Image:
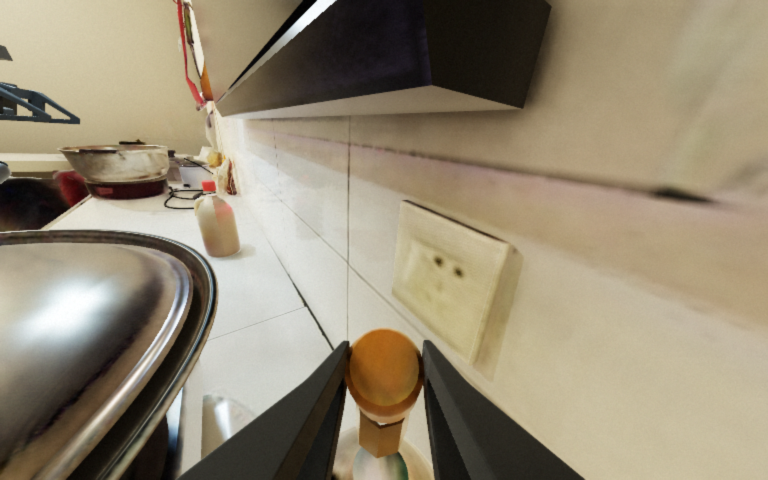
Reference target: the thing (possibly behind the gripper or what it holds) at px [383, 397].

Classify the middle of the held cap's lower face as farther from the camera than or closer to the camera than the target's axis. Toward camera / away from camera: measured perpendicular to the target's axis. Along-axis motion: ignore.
Farther
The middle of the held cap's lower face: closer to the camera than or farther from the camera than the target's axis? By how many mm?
Farther, 1.7 mm
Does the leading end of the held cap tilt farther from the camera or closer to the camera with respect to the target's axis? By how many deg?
Farther, 23 deg
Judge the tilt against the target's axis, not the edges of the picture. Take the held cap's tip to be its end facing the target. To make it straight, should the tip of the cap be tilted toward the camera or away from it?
The tip should be tilted 23° toward the camera.
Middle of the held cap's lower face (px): [385, 381]
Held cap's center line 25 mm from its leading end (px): [387, 366]
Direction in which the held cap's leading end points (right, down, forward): [-0.03, 0.69, 0.73]
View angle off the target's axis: 32 deg
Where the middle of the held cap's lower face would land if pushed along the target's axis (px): [384, 393]
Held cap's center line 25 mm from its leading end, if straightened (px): [389, 345]
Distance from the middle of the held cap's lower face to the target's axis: 1.7 mm
